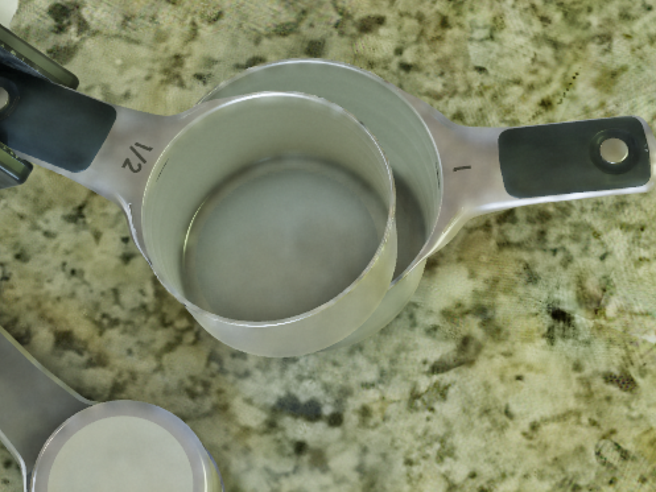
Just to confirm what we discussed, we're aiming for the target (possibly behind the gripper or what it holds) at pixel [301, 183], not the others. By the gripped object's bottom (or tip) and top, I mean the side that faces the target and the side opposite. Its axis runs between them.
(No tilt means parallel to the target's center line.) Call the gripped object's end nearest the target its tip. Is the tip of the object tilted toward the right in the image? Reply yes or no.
yes
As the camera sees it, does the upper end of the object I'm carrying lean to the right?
No
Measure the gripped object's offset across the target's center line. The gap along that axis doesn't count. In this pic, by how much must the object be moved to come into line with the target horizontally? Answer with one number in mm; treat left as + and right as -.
-7 mm
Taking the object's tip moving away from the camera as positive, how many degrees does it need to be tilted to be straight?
2°
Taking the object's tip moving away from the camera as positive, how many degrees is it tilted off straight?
-2°
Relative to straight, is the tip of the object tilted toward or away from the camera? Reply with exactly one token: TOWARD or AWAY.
TOWARD
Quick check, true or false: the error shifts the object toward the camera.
True
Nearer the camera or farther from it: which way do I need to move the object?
Farther from it.
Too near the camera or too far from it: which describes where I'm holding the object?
Too near the camera.
